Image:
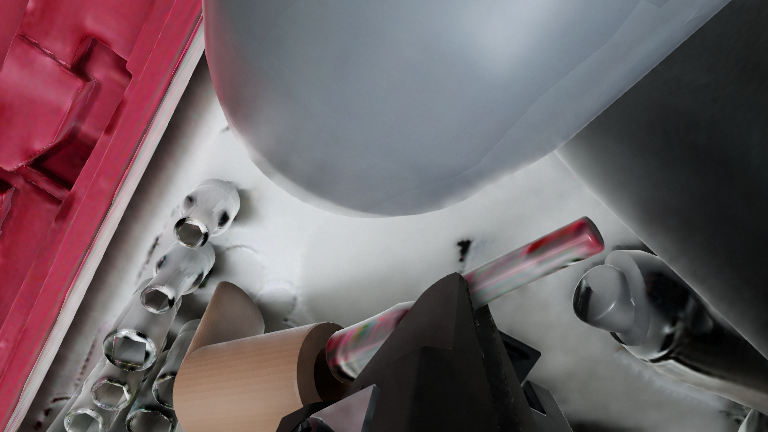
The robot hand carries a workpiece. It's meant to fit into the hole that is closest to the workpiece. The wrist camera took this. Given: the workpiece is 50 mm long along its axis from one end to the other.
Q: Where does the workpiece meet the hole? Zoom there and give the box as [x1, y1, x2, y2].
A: [260, 112, 580, 432]
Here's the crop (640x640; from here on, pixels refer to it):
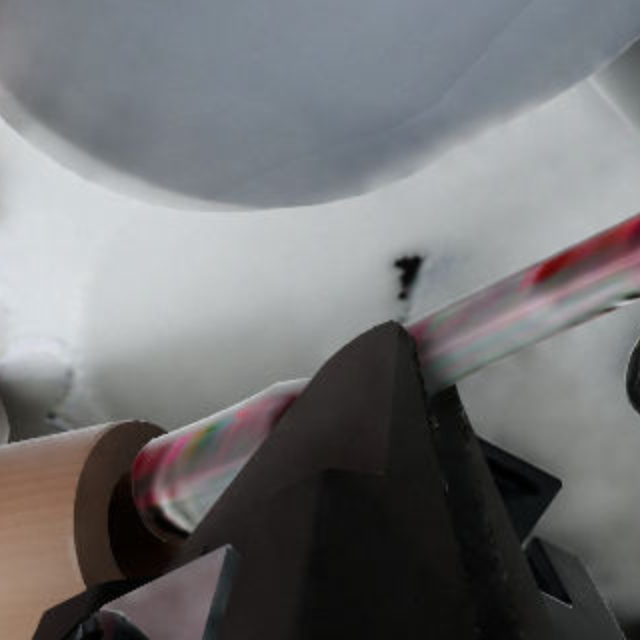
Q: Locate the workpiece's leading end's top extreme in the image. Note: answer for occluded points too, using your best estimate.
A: [146, 444]
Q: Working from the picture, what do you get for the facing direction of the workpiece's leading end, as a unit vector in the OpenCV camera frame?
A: [-0.76, 0.46, 0.45]
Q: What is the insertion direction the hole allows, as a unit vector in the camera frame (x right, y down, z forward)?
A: [-0.82, 0.26, 0.51]
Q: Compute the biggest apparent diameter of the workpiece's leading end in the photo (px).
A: 107
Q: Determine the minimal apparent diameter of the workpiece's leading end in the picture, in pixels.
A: 65
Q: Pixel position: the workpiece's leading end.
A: [161, 495]
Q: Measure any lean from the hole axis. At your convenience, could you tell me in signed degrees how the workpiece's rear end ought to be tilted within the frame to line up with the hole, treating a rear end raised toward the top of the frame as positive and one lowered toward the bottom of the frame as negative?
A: -13°
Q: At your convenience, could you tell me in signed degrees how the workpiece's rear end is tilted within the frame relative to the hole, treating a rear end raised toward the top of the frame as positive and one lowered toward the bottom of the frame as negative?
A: +13°
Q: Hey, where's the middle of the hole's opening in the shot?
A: [146, 526]
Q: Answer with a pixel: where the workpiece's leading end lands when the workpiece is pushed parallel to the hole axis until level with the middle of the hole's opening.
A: [141, 498]
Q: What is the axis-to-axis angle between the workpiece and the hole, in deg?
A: 13
